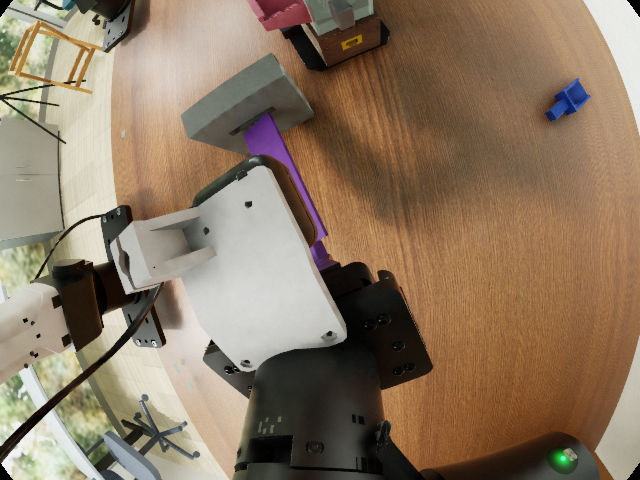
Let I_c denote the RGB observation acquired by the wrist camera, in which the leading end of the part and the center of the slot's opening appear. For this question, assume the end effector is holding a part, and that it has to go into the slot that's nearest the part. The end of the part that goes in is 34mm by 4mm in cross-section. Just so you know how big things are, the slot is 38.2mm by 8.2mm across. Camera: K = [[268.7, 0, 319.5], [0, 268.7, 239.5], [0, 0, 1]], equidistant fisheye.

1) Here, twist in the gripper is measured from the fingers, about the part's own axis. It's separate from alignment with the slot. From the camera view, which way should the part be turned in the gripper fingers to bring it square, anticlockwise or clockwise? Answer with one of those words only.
clockwise
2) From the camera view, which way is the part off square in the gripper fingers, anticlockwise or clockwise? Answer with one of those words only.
anticlockwise
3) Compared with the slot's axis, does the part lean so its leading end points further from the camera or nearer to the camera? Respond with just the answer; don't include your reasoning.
Further
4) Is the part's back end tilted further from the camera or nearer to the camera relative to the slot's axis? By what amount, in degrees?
Nearer, 7°
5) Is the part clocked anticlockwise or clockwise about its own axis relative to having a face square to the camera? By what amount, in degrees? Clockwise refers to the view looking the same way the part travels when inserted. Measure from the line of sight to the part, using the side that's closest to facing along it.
Anticlockwise, 36°
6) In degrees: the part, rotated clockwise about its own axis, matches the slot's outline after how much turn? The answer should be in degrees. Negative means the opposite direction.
20
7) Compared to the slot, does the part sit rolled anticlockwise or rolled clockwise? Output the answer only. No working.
Anticlockwise
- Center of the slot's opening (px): (251,121)
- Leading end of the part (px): (255,123)
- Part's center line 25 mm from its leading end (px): (265,145)
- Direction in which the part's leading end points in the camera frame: [-0.42, -0.90, 0.08]
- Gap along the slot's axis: 3 mm
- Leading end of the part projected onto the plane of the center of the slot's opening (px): (254,120)
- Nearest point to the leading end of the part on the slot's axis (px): (253,124)
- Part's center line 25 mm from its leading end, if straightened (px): (266,147)
